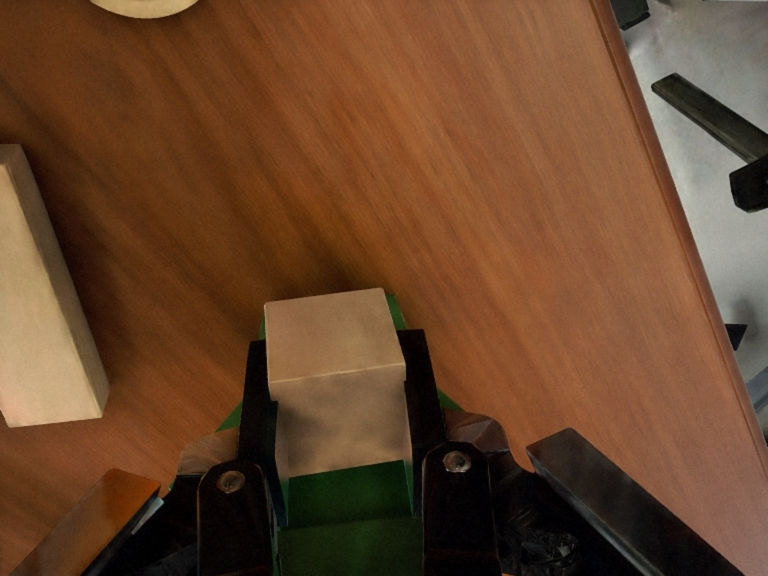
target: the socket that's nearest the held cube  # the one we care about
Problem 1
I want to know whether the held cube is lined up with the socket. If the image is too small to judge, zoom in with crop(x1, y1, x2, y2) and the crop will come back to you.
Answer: crop(130, 216, 490, 576)
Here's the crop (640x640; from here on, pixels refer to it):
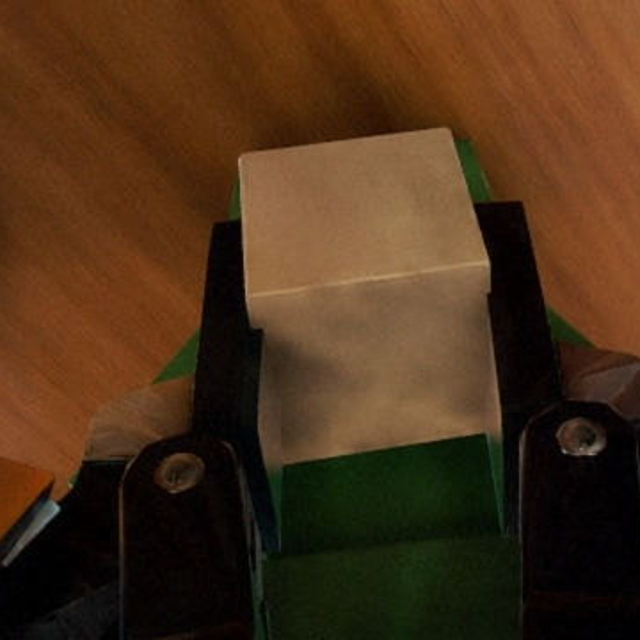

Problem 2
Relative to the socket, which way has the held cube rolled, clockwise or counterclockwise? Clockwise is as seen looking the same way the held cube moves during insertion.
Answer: counterclockwise

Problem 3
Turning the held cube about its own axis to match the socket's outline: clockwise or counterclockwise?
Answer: clockwise

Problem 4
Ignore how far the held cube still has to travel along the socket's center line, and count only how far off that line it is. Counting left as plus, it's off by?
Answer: -1.0 mm

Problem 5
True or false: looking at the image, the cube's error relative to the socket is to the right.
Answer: True

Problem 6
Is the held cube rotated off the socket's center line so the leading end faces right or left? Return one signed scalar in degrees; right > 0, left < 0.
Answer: -1

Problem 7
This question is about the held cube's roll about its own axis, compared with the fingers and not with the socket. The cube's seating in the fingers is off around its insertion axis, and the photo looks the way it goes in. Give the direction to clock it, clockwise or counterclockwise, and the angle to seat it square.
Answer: clockwise, 5°

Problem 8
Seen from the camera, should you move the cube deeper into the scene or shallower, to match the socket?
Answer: Shallower

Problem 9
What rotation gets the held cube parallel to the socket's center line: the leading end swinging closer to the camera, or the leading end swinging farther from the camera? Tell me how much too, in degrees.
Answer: 1° farther

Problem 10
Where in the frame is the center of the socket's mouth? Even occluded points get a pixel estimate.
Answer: (374, 443)

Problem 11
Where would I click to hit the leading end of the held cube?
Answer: (372, 369)

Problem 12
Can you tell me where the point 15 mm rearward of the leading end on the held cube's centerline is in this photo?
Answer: (364, 285)

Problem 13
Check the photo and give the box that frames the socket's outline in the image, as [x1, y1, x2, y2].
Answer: [253, 343, 508, 561]

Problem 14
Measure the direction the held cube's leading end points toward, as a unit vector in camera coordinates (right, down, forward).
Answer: [0.04, 0.83, 0.56]

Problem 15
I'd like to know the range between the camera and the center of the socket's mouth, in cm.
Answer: 18.1 cm

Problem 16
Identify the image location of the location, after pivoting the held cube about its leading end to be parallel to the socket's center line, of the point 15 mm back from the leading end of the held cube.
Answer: (362, 287)

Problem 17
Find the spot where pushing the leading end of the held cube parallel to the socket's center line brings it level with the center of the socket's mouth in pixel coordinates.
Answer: (379, 421)

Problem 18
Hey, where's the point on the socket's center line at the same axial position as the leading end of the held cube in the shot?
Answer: (368, 390)
